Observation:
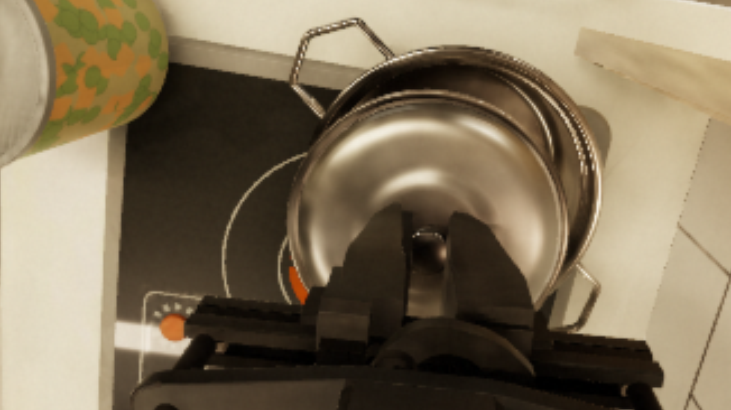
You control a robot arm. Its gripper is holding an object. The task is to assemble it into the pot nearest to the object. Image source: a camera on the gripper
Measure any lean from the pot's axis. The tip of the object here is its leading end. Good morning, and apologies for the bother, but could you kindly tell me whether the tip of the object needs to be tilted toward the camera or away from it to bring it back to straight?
Toward

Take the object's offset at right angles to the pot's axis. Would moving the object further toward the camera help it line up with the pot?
Yes

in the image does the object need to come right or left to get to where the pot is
right

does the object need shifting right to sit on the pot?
yes
